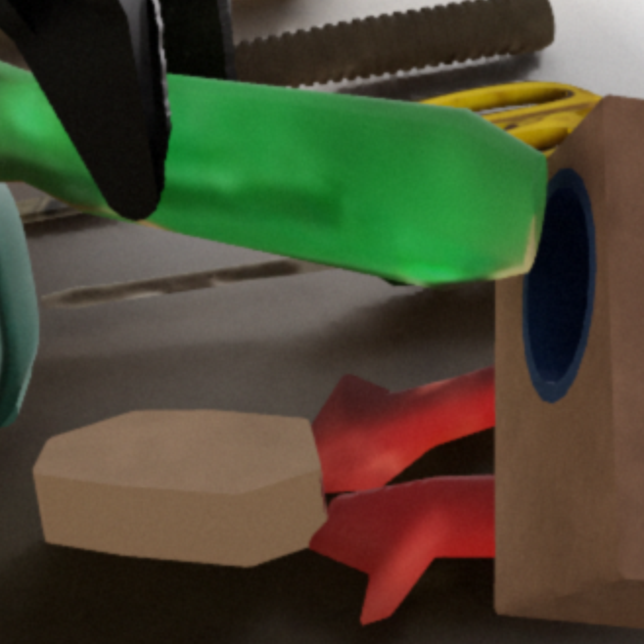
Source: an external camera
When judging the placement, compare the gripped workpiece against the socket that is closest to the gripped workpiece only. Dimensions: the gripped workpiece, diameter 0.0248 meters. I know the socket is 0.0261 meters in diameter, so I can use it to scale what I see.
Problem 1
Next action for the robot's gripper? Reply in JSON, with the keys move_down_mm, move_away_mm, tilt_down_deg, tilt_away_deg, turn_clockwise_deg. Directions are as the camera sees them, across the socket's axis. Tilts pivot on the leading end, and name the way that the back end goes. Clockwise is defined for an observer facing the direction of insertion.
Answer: {"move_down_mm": 9.0, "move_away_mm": 2.1, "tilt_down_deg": 2, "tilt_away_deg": -26, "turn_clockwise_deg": 0}
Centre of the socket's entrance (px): [556, 283]
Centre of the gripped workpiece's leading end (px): [535, 212]
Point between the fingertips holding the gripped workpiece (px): [177, 195]
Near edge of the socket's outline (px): [588, 289]
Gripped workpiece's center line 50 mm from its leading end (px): [194, 158]
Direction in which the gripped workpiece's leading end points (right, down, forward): [0.93, 0.10, -0.35]
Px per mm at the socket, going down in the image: 7.6
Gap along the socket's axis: 4.3 mm
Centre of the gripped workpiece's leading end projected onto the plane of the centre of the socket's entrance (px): [567, 216]
